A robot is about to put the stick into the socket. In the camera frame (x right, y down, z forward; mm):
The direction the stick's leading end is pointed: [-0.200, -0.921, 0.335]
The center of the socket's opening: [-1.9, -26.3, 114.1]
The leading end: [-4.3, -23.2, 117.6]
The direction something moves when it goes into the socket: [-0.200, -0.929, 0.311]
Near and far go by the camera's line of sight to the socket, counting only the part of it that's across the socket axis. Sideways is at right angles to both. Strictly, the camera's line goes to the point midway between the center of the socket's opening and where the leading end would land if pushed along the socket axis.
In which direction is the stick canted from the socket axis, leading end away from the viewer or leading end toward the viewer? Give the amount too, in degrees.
away, 1°
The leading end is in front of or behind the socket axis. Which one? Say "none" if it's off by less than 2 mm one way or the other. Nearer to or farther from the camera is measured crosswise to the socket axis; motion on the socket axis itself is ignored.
behind
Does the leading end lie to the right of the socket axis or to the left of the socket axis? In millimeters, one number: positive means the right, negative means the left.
-3.1
